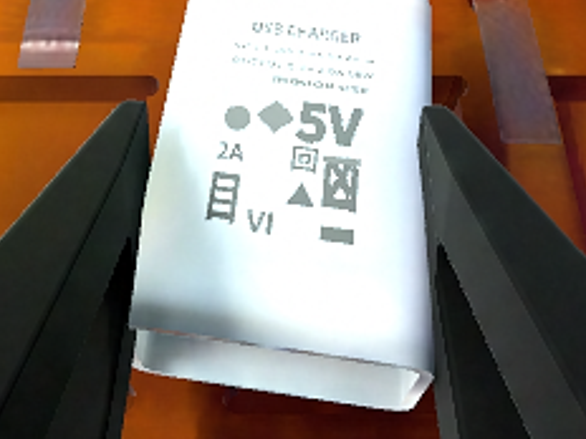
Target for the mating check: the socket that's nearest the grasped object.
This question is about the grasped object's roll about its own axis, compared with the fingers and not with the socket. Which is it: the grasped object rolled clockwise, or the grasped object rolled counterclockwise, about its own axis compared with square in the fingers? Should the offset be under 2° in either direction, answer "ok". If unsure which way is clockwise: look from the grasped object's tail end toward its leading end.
Clockwise
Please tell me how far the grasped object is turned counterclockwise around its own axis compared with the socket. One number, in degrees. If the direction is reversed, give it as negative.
-8
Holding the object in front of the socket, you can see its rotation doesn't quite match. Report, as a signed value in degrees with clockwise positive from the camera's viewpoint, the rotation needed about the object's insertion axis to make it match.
-8 degrees
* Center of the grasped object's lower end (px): [289, 202]
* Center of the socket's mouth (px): [358, 224]
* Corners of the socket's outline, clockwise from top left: [230, 73], [465, 73], [521, 416], [223, 416]
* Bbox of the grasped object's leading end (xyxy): [137, 41, 410, 412]
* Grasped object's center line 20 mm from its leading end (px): [294, 144]
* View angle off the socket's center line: 18°
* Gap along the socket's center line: 8.3 mm
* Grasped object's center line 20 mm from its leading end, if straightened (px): [293, 146]
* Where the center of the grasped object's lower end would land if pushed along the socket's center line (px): [287, 221]
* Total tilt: 1°
